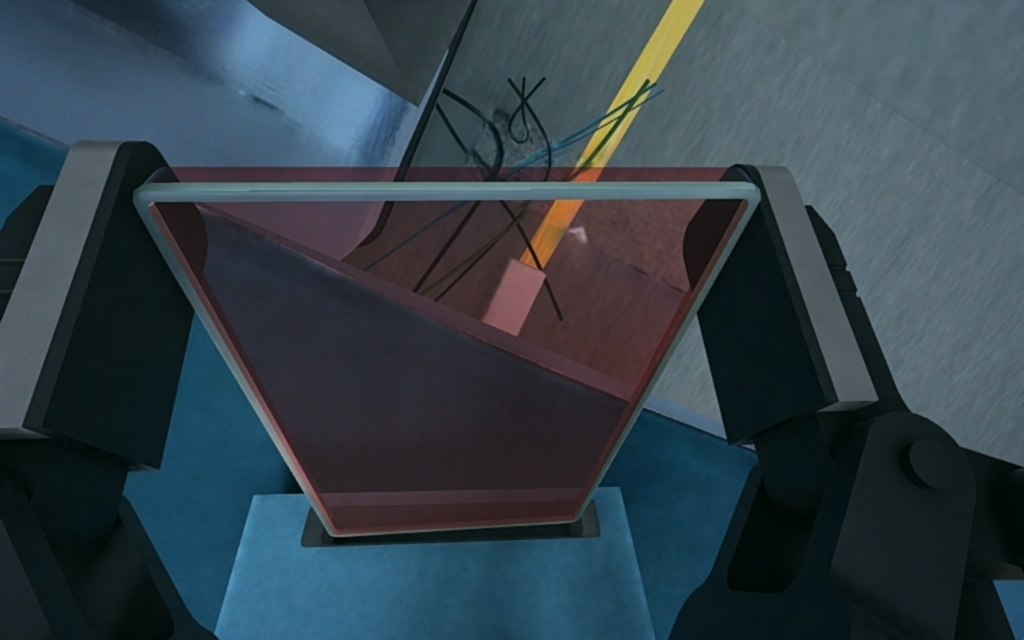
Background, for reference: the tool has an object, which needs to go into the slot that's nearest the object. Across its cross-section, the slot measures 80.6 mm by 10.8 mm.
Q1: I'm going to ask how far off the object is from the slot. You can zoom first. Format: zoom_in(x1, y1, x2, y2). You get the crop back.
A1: zoom_in(160, 10, 770, 620)
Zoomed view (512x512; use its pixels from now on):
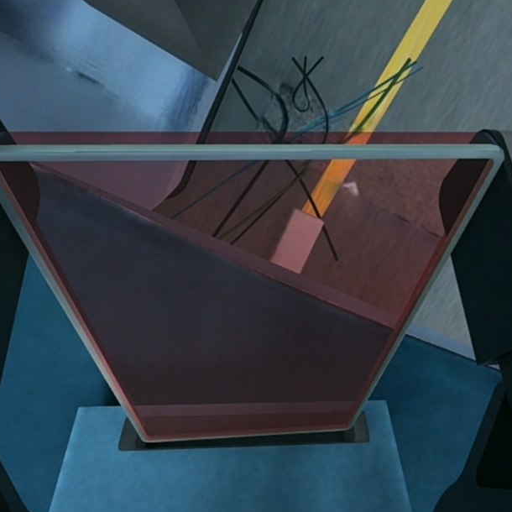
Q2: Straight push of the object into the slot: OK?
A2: Not yet. Swing the object's rear end 3.2° farther from the camera, pivoting on its leading end. Then slide it straight in.
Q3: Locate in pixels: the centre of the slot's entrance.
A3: (248, 430)
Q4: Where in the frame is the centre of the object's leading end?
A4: (250, 429)
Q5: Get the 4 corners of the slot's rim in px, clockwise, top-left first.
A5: (139, 418), (351, 413), (356, 440), (133, 448)
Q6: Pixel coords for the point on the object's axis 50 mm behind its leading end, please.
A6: (251, 364)
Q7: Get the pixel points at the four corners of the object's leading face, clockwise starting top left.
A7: (147, 427), (347, 415), (349, 431), (145, 444)
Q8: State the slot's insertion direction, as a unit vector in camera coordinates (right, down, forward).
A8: [-0.11, 0.69, 0.71]
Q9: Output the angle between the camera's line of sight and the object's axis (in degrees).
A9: 19.7°
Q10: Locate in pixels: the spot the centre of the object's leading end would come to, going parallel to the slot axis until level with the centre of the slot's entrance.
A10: (250, 431)
